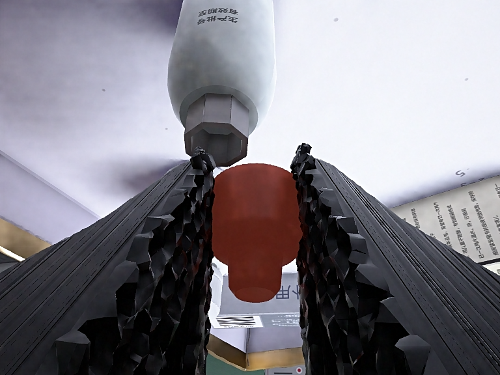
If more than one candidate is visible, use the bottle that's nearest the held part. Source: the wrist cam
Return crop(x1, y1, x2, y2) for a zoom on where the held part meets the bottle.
crop(120, 85, 410, 375)
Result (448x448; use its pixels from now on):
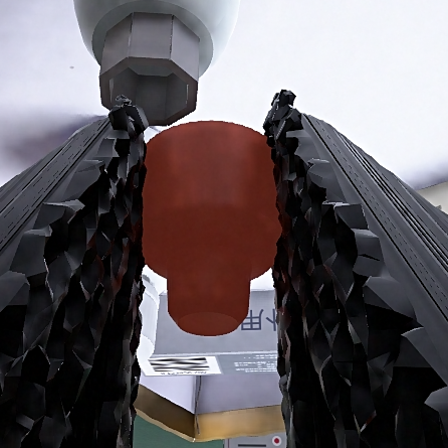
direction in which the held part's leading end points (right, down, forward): [0.02, -0.79, 0.61]

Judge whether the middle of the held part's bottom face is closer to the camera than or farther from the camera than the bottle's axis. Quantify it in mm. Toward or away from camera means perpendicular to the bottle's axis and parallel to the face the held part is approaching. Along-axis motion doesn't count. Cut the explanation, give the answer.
farther, 1 mm
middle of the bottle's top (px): x=148, y=94
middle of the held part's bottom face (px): x=210, y=167
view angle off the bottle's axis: 46 deg

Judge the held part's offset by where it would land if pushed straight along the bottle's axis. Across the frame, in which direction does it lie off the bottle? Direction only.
right
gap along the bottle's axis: 11 mm

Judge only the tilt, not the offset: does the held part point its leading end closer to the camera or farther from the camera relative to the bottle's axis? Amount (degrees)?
closer, 1 deg
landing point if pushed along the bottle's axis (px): x=211, y=103
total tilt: 1 deg
